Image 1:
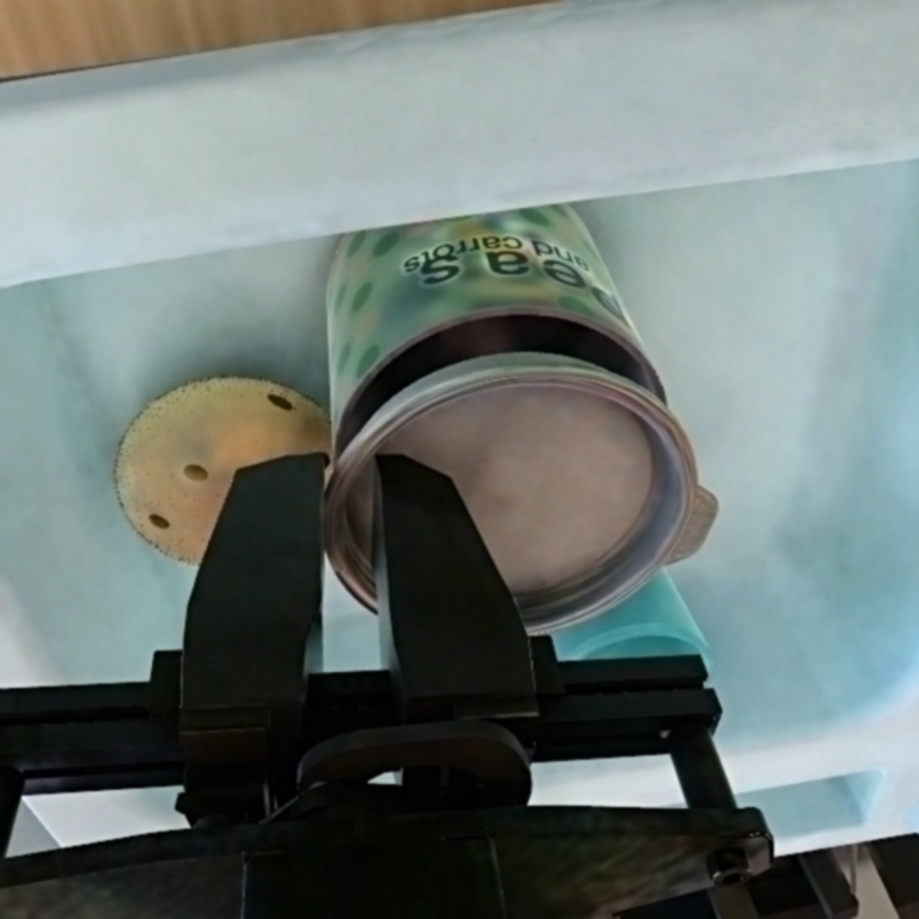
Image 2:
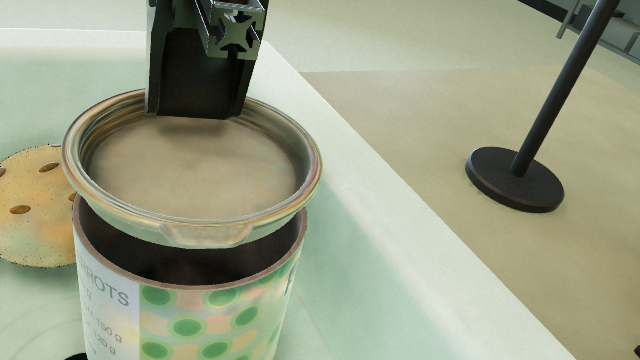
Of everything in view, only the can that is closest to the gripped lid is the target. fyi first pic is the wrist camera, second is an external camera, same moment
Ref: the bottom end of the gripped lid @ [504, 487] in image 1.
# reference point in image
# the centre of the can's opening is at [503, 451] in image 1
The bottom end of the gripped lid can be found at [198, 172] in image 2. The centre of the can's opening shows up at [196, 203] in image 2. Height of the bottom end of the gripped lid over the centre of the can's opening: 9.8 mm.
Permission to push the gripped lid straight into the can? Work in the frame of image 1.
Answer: Not yet. Move the gripped lid 1.3 mm to the right. Then guide it straight in.
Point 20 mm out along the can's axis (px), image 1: [521, 526]
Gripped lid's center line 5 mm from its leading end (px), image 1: [509, 506]
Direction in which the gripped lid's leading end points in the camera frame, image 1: [-0.12, -0.65, 0.75]
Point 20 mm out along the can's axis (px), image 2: [202, 143]
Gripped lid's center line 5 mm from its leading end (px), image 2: [199, 157]
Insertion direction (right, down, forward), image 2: [-0.21, 0.79, 0.57]
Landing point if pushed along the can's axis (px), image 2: [196, 200]
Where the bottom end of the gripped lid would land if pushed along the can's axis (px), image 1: [496, 452]
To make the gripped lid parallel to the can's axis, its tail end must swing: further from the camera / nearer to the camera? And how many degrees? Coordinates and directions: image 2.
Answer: 0°
